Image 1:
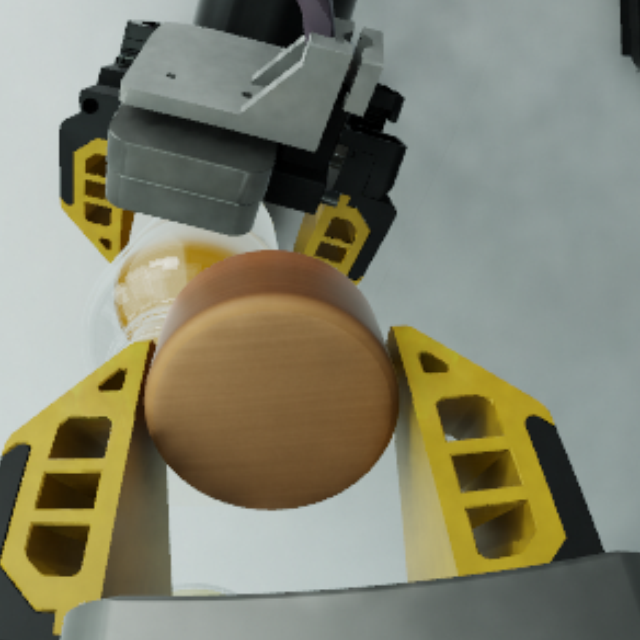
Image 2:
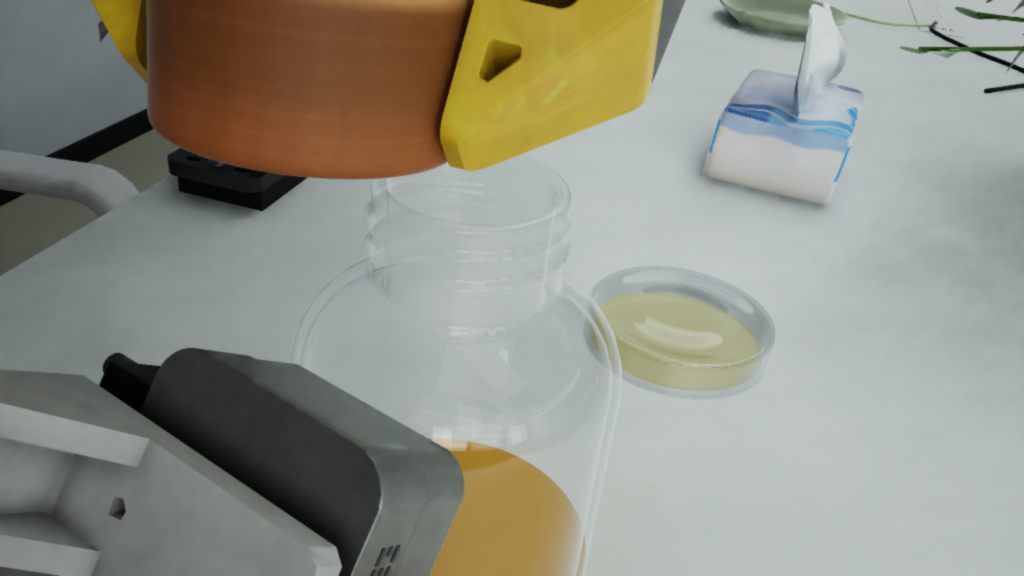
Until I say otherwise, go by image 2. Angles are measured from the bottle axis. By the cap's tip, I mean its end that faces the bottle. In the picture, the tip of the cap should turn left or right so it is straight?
right

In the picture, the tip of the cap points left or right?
left

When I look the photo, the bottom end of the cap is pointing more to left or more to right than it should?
left

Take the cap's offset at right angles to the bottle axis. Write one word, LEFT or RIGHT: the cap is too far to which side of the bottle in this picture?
LEFT

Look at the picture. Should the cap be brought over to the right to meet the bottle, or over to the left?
right

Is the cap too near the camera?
Yes

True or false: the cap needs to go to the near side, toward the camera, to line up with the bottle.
False

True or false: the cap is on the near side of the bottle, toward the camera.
True

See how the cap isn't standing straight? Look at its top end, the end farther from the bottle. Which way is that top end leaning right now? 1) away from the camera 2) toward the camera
1

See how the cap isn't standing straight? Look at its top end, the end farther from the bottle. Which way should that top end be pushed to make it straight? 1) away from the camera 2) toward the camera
2
